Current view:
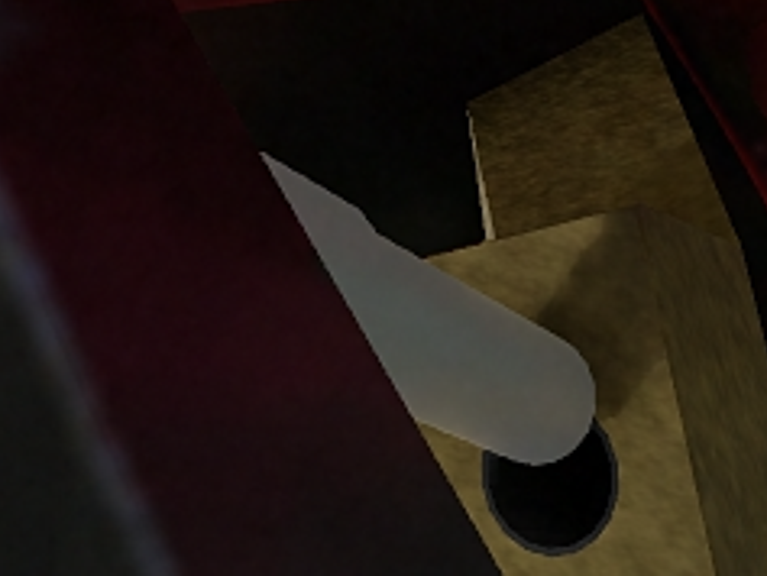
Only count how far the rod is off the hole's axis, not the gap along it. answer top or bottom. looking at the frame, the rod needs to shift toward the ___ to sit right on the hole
bottom
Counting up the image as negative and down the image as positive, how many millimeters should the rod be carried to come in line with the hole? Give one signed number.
+5 mm
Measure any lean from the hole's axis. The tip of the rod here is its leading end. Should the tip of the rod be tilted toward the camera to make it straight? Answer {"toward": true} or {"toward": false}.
{"toward": true}
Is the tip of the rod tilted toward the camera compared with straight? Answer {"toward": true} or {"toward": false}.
{"toward": false}
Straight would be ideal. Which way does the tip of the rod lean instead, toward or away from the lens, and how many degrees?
Away from the lens, 4°
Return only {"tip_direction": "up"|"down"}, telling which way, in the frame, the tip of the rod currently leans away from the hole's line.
{"tip_direction": "down"}
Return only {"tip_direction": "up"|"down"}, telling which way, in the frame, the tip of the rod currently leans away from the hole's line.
{"tip_direction": "down"}
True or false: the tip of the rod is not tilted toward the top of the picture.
True
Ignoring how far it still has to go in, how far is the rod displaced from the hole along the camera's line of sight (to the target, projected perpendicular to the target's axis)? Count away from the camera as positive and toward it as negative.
+1 mm
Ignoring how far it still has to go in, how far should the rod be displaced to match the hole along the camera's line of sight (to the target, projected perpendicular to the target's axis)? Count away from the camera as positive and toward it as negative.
-1 mm
